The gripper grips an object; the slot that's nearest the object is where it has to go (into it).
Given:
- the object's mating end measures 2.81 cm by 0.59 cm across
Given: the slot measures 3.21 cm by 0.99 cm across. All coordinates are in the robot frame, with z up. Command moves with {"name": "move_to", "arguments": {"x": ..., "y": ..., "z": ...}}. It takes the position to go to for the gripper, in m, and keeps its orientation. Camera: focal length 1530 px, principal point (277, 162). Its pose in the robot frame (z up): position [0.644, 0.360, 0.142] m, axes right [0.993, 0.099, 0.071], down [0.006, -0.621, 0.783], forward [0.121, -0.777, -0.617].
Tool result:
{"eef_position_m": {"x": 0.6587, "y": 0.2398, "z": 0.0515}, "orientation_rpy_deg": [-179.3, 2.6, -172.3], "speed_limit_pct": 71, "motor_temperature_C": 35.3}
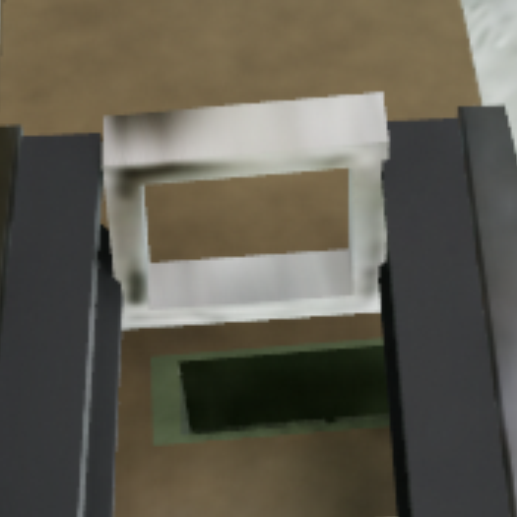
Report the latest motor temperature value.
35.3 C

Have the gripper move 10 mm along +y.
{"name": "move_to", "arguments": {"x": 0.6587, "y": 0.2498, "z": 0.0515}}

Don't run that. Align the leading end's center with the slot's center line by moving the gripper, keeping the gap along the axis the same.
{"name": "move_to", "arguments": {"x": 0.6653, "y": 0.2407, "z": 0.0511}}
